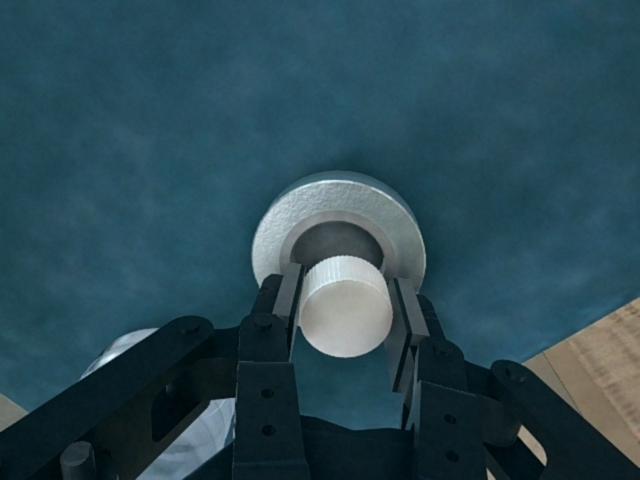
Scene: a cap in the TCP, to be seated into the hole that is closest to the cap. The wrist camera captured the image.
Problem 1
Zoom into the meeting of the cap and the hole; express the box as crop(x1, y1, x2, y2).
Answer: crop(230, 160, 440, 370)
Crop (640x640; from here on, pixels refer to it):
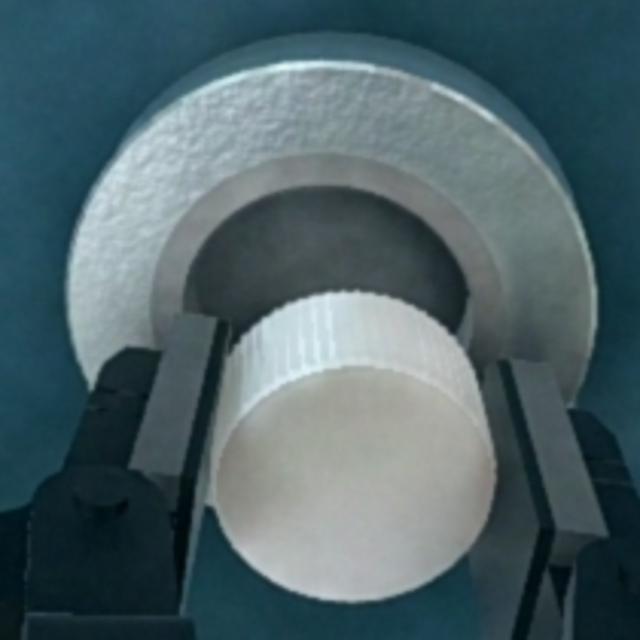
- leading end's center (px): [345, 410]
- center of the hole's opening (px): [325, 320]
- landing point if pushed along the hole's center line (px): [348, 386]
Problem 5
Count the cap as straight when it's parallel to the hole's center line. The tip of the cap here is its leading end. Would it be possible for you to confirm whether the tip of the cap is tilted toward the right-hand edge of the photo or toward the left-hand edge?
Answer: It is tilted toward the left-hand edge.
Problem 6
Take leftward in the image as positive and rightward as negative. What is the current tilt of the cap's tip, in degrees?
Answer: 6°
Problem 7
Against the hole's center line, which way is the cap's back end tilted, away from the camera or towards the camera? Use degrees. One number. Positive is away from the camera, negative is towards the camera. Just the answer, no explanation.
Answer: -2
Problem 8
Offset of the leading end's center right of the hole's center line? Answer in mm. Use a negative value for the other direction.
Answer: 4
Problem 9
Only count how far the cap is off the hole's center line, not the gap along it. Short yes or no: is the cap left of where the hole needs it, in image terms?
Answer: No
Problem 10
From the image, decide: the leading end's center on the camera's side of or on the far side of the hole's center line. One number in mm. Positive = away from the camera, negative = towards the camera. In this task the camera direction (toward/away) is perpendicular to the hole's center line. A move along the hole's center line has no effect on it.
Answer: 9
